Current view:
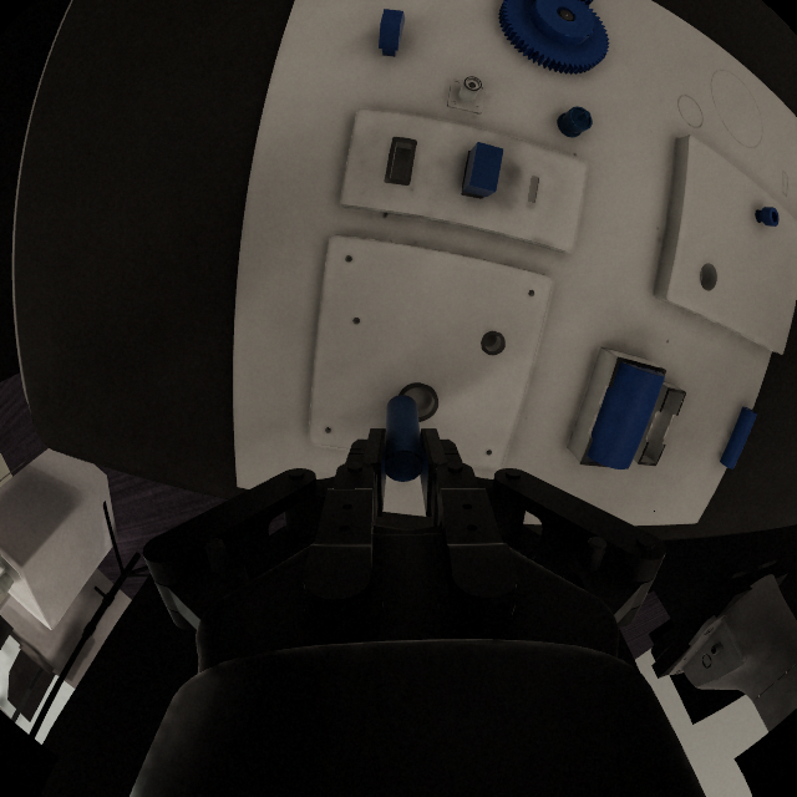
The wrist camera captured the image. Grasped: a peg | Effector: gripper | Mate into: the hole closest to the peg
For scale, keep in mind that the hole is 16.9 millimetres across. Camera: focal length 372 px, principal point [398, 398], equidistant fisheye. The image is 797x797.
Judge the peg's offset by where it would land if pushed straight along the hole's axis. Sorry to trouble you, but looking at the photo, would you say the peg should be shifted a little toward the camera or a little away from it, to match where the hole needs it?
toward

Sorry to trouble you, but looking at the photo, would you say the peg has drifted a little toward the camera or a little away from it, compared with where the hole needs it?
away

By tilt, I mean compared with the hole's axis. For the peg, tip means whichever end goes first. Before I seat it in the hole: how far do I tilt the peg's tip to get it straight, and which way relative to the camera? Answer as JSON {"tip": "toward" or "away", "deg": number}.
{"tip": "away", "deg": 5}

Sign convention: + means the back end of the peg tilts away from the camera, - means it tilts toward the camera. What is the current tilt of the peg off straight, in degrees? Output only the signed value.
+5

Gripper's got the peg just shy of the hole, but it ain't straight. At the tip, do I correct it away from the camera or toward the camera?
Away

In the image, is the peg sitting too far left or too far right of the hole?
Left
